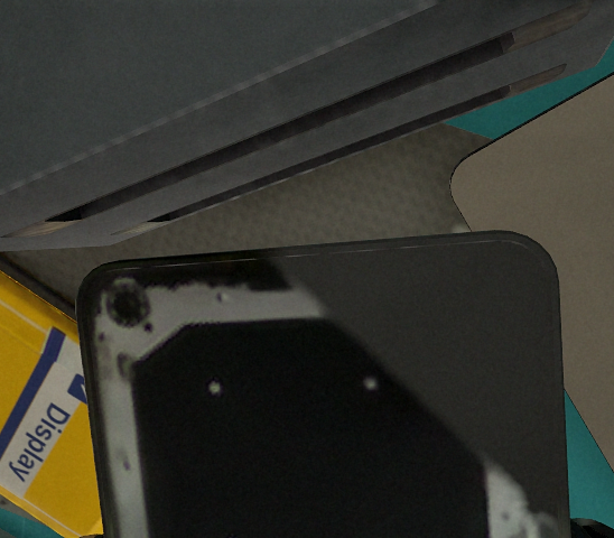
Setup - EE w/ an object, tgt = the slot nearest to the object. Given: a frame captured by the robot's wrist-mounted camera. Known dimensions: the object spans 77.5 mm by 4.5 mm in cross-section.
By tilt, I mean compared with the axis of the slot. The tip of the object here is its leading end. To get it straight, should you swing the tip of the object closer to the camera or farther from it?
farther

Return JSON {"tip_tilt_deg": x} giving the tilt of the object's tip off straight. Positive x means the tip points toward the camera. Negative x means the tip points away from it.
{"tip_tilt_deg": 7}

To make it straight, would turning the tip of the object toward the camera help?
No

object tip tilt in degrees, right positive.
12

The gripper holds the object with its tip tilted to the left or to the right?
The tip is tilted to the right.

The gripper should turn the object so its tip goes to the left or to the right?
So the tip goes to the left.

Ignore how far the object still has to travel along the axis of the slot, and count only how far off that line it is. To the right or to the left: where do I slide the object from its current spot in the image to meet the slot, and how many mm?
To the left, 2 mm
